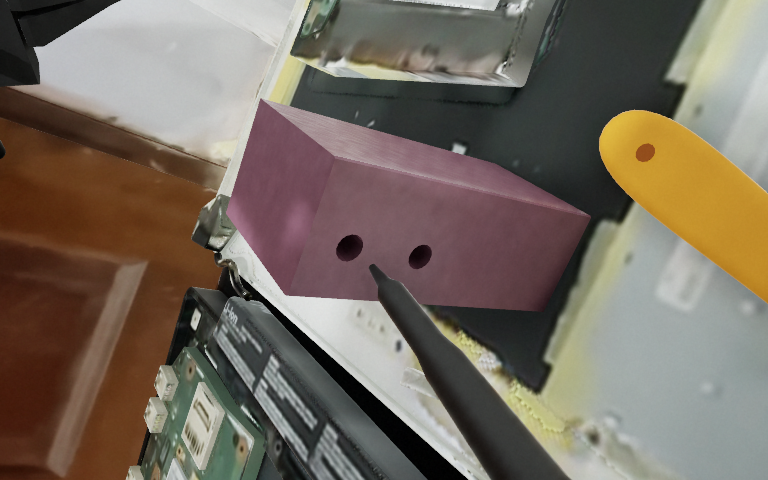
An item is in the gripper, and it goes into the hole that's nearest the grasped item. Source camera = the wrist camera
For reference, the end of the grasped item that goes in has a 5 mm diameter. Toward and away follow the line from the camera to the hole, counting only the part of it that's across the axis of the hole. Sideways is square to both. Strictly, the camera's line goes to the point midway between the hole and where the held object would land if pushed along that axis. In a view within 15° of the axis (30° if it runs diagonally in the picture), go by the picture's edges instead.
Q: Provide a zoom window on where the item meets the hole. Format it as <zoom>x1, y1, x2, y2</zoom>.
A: <zoom>260, 170, 500, 410</zoom>
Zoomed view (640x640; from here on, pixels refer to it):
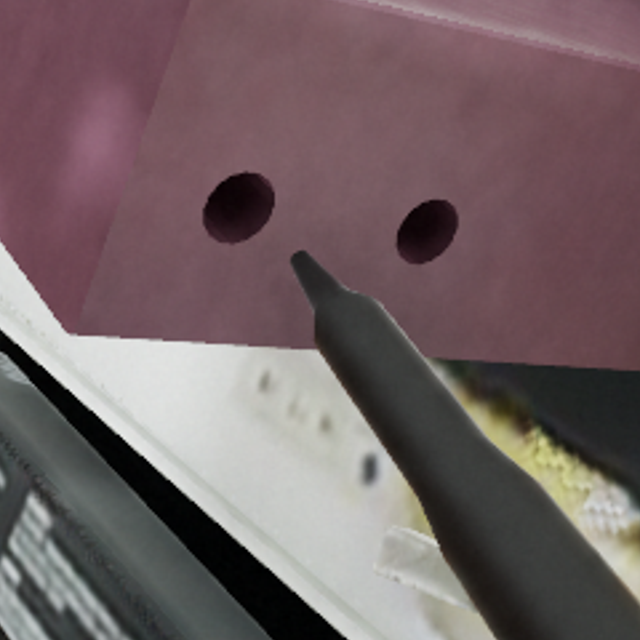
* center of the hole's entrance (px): [239, 208]
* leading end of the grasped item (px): [299, 258]
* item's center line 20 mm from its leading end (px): [454, 470]
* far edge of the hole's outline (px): [261, 230]
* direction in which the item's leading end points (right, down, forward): [-0.45, -0.56, 0.70]
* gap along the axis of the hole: 10.9 mm
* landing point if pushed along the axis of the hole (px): [223, 183]

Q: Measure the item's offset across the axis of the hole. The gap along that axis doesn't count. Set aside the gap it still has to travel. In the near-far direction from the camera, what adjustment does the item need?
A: Move it farther from the camera.

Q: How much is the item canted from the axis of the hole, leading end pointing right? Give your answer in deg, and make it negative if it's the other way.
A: +6

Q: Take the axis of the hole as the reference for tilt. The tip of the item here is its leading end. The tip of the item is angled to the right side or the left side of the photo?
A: It is angled to the right side.

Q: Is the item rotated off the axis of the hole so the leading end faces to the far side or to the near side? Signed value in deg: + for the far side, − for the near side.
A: -4

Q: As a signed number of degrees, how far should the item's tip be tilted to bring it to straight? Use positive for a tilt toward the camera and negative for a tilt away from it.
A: -4°
